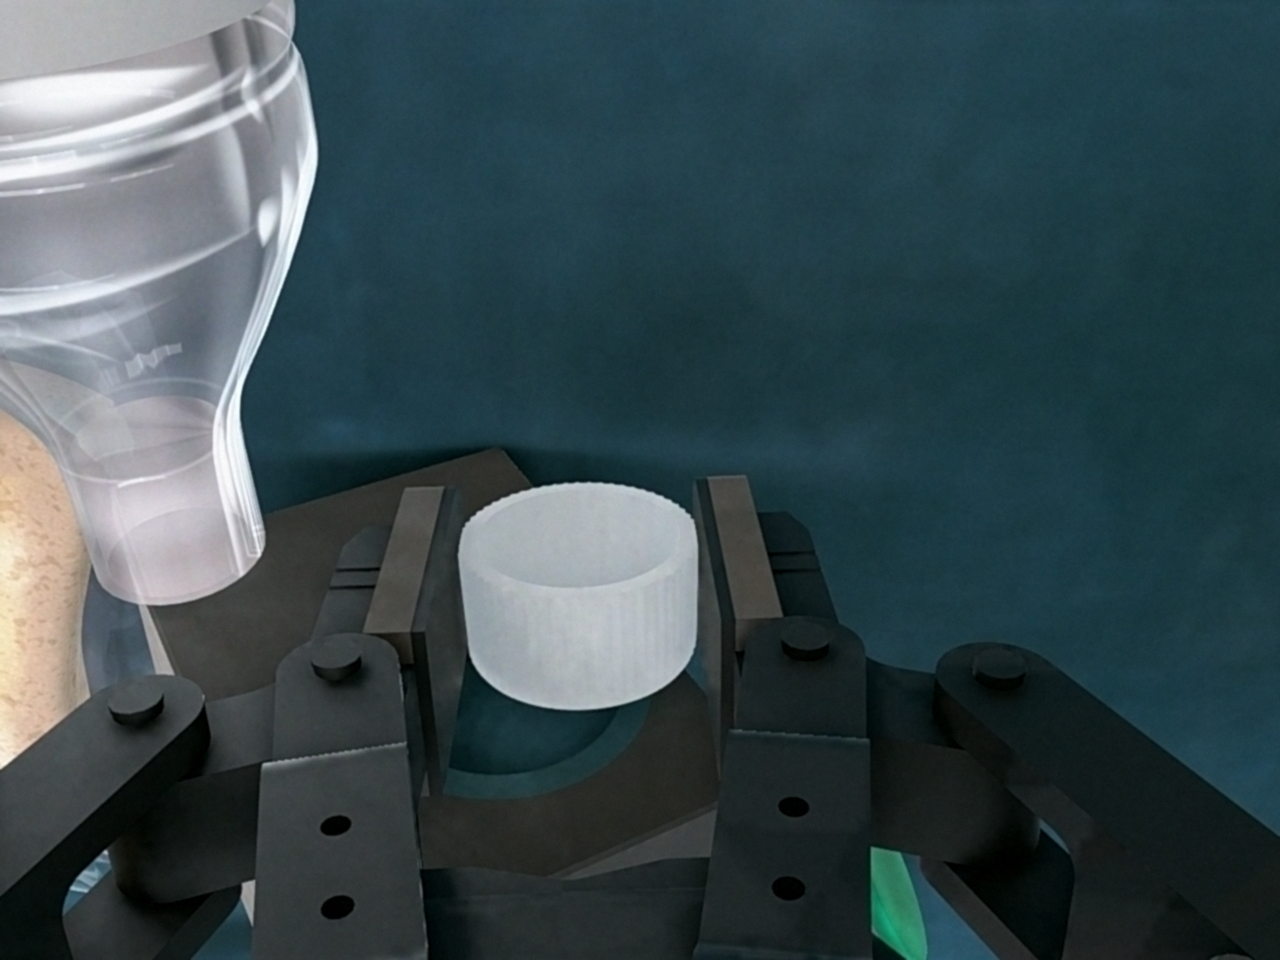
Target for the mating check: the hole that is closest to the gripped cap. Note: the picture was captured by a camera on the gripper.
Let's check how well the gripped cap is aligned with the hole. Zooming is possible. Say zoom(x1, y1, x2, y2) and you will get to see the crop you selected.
zoom(320, 270, 1010, 960)
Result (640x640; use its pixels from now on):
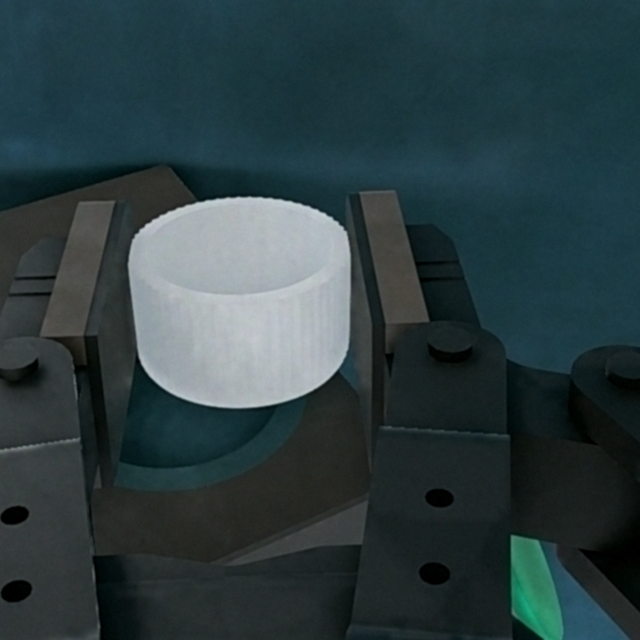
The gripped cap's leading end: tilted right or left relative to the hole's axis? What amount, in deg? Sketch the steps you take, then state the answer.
Leading end at (244, 351)
10 mm back along its center line: (241, 292)
If it were straight, that would be at (244, 299)
The difference has a component of 2.0 px left
At about 7.03 px/mm, that's 2.0 / 7.03 = 0.3 mm
Its tail end leans asin(0.3 / 10) = 2° that way, so its leading end points right
So: Right, 2°
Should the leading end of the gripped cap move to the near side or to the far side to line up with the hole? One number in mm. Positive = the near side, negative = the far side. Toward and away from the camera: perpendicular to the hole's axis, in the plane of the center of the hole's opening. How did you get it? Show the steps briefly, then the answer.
Leading end at (244, 351), hole at (170, 383)
Gap along the axis ≈ 9.3 mm
Pushed straight in, it lands at (244, 396)
Its miss has a component of 15.3 px to the near side
Scale that way ≈ 4.73 px/mm
Offset = 15.3 / 4.73 = 3.2 mm
So: -3.2
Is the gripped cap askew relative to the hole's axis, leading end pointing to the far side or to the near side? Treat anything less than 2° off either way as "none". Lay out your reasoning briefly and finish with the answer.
If it were straight, the gripped cap would be seen about 47° from end-on
It's seen about 57° from end-on
Its tail end leans 57 - 47 = 10° to the far side, so its leading end points to the near side
So: Near side
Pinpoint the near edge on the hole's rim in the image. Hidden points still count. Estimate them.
(169, 468)
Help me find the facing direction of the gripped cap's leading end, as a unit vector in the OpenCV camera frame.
[0.02, 0.90, 0.44]
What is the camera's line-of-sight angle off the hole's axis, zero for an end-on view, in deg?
45°
